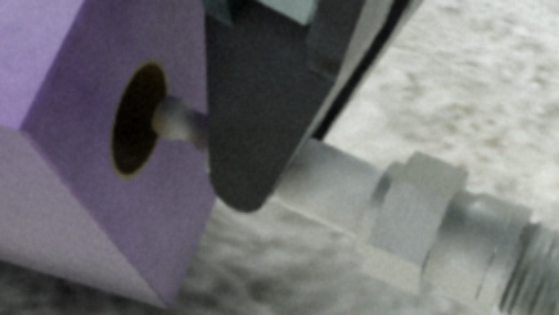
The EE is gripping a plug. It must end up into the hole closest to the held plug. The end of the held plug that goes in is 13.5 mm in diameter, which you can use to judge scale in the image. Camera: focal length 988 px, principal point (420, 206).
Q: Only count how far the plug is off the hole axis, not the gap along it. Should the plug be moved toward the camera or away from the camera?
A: toward the camera
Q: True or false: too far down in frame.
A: False
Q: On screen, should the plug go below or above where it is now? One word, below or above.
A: below
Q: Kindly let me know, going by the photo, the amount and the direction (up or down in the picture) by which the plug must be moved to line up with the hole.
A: Down, 1.6 mm
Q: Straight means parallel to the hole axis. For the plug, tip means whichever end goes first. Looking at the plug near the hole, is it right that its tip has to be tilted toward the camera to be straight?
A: Yes
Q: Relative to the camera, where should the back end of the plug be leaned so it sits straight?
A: Away from the camera
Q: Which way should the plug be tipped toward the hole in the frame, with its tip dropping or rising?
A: dropping
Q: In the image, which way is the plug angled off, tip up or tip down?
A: Tip up
